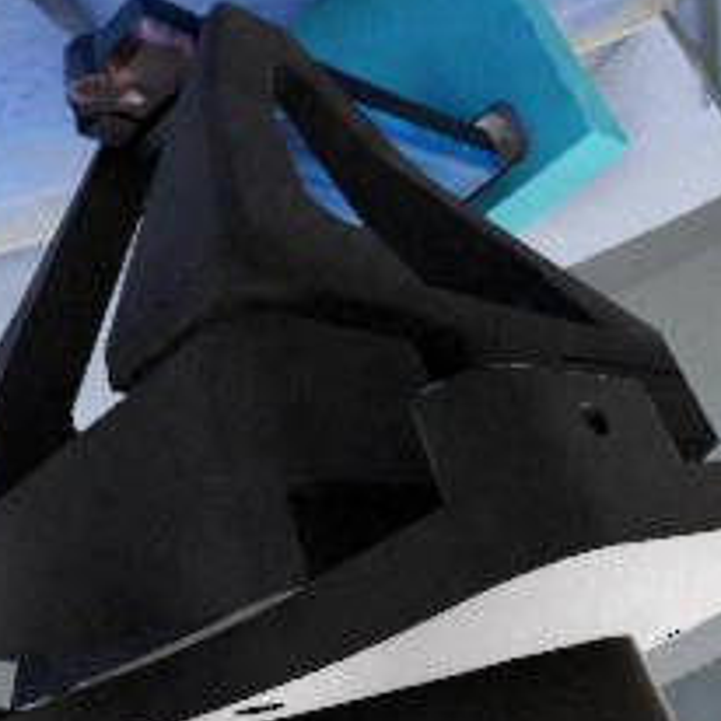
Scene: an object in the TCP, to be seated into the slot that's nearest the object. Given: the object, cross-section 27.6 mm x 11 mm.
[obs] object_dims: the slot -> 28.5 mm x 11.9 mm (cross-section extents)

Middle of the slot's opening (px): (458, 170)
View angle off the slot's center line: 38°
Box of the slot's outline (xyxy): [399, 106, 521, 231]
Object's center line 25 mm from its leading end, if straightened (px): (371, 163)
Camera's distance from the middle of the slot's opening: 19.7 cm
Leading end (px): (452, 186)
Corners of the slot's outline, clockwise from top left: (399, 185), (497, 106), (521, 152), (419, 231)
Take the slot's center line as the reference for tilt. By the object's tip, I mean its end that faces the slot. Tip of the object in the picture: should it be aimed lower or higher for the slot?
higher
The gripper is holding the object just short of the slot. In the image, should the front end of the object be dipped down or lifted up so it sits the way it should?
up
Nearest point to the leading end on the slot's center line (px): (455, 169)
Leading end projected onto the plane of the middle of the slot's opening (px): (455, 186)
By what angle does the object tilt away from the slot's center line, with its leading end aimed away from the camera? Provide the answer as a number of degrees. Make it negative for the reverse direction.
-3
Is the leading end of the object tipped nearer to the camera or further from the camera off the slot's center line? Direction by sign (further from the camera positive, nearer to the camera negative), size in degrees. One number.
-3
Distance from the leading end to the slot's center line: 3.4 mm
